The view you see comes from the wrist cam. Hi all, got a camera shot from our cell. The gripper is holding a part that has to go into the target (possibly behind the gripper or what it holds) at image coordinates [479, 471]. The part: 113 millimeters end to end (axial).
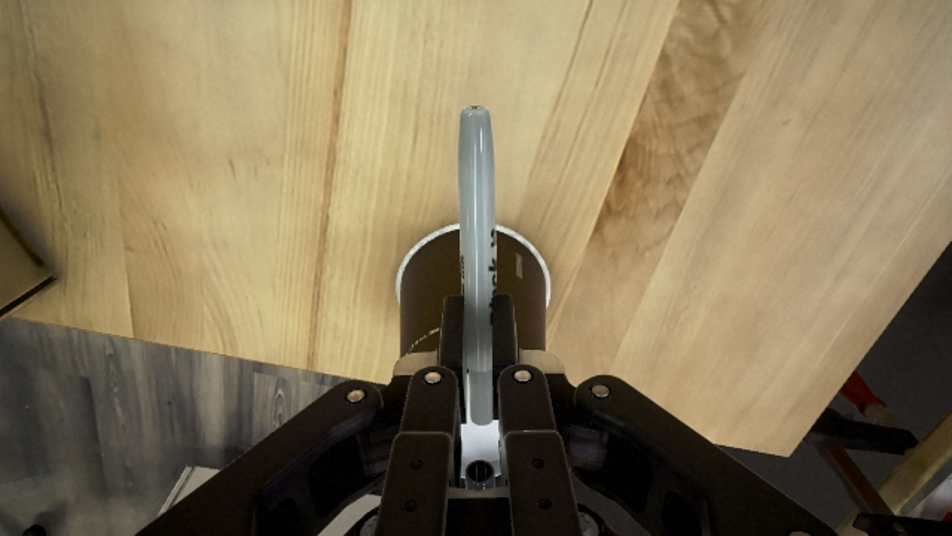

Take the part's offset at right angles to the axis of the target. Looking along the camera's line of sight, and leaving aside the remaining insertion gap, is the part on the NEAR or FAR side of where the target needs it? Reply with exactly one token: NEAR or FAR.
NEAR

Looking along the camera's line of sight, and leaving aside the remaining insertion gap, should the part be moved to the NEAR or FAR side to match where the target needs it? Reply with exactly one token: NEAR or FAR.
FAR

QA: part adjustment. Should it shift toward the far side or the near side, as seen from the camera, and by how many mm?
Far side, 4.3 mm

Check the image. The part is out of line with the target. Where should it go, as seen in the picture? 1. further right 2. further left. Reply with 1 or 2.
2
